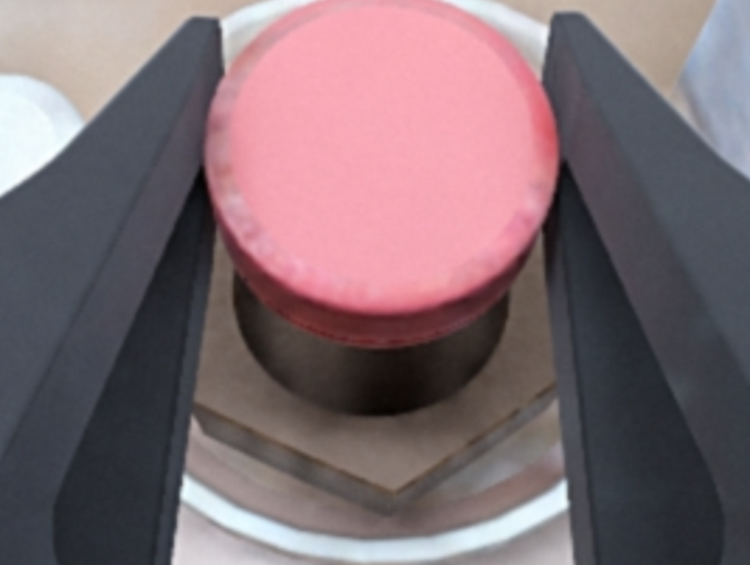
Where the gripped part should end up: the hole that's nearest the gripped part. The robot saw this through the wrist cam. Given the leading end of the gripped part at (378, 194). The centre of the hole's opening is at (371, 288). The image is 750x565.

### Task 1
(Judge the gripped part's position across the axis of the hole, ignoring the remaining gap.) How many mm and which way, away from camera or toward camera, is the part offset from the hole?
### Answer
1.6 mm toward the camera.

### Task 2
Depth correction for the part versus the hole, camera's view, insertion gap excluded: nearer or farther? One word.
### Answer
farther

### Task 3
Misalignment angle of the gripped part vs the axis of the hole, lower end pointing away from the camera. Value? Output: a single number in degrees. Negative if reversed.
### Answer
6

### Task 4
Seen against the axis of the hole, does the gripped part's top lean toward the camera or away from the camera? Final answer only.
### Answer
toward

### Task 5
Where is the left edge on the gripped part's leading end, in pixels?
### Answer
(216, 179)

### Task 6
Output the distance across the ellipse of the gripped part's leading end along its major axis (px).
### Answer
324

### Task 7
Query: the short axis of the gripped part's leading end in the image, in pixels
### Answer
295

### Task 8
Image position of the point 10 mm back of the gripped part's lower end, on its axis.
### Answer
(380, 165)

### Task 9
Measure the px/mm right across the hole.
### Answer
7.9

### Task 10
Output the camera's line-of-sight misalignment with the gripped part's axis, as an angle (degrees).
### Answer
16

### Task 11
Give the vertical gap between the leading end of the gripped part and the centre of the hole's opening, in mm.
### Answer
38.0

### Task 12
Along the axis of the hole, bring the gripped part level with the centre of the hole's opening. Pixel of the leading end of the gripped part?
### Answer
(370, 299)

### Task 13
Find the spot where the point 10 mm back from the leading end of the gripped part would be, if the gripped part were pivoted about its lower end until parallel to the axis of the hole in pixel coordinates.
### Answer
(380, 156)

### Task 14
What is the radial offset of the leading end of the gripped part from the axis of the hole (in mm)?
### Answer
1.6
